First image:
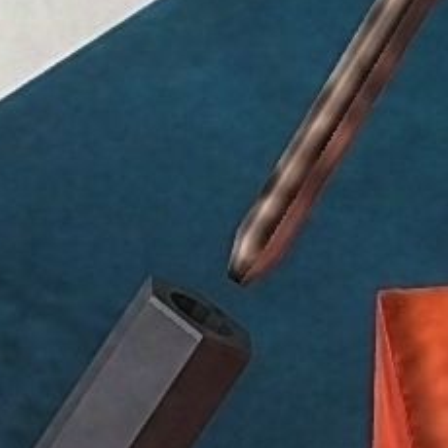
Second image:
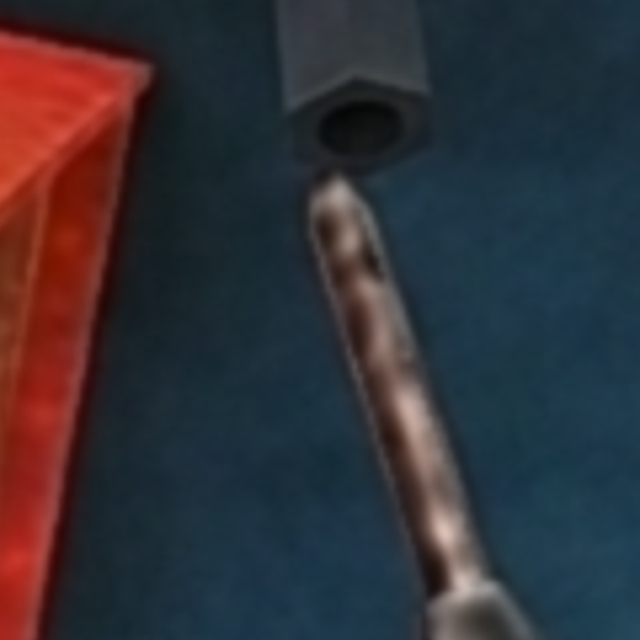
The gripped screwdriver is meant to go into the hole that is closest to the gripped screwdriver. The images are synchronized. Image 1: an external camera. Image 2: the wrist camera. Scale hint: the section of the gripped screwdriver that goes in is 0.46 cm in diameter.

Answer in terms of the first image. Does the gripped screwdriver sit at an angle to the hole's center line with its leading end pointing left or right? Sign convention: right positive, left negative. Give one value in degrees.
3
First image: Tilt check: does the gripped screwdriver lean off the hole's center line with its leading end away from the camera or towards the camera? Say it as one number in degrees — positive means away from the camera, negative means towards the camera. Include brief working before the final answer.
If it were straight, the gripped screwdriver would be seen about 76° from end-on
It's seen about 87° from end-on
Its tail end leans 87 - 76 = 11° away from the camera, so its leading end points towards the camera
So: -11
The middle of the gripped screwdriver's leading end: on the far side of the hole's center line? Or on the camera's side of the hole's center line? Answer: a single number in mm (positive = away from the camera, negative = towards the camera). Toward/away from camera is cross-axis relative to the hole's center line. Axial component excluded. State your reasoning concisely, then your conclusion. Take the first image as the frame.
The first image: leading end at [236, 282], hole at [201, 314]
The second image: leading end at [326, 176], hole at [361, 129]
Let g be the gap along the axis, d the offset away from the first image's camera, and s the offset to the right in the first image
s ≈ 1.0 mm
In the first image it looks 4.1 mm out along the axis: 0.97 g + 0.25 d = 4.1
In the second image it looks -3.0 mm across the axis (right is positive): 0.75 d - 0.67 s = -3.0
Solving: g = 5.0 mm, d = -3.1 mm
So: -3.1
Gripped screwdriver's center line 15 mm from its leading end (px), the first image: [322, 138]
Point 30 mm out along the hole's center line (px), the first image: [382, 43]
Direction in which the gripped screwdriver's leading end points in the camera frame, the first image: [-0.51, 0.85, 0.10]
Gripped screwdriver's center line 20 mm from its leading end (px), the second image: [403, 414]
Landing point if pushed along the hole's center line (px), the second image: [320, 123]
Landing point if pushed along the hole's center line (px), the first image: [205, 327]
